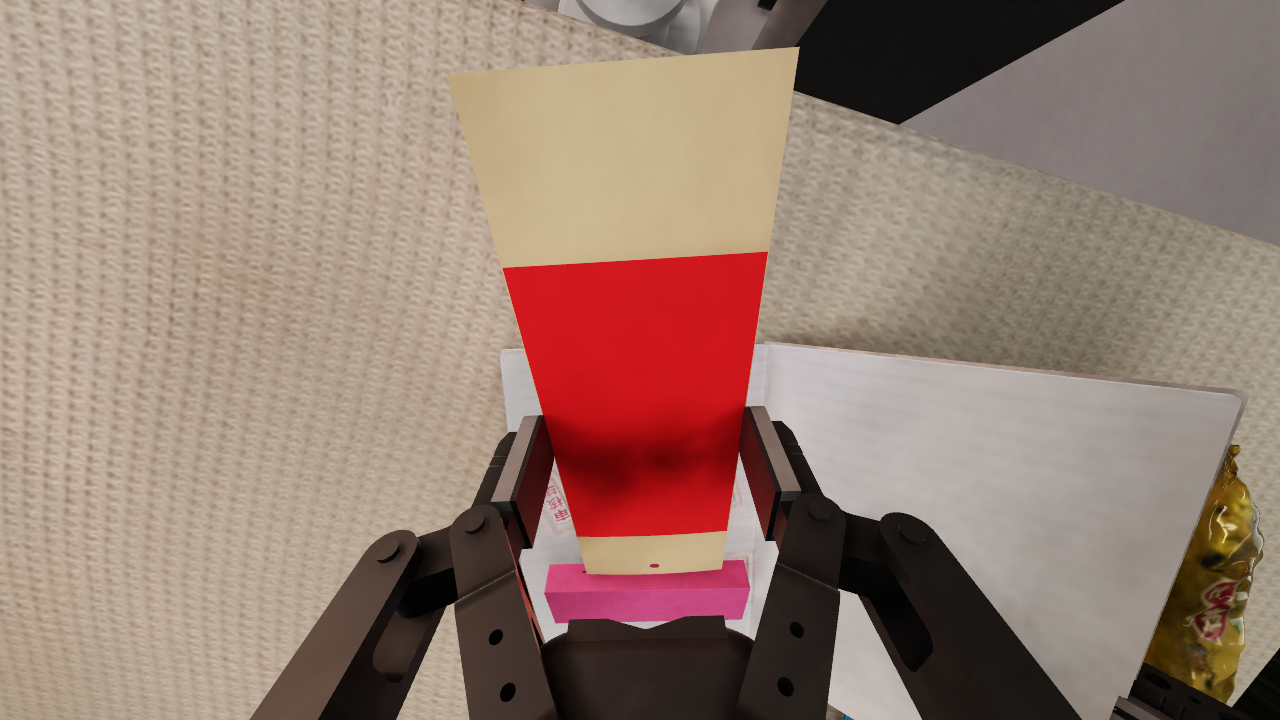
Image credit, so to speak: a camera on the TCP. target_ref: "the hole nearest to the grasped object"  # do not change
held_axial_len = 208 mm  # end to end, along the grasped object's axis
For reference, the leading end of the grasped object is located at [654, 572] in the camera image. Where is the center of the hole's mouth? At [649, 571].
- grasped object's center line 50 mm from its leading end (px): [650, 517]
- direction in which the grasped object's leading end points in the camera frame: [0.05, 0.81, 0.58]
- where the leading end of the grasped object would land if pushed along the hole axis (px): [654, 575]
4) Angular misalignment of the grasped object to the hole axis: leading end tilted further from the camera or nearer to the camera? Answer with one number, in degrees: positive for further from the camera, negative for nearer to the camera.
1
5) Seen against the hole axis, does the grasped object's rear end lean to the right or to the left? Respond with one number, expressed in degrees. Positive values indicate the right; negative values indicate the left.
-1
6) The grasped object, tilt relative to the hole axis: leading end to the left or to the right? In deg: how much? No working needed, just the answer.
right, 1°
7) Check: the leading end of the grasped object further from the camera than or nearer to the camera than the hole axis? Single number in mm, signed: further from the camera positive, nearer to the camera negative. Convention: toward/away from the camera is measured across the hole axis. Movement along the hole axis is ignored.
-1.8
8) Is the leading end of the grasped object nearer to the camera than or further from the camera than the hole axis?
nearer
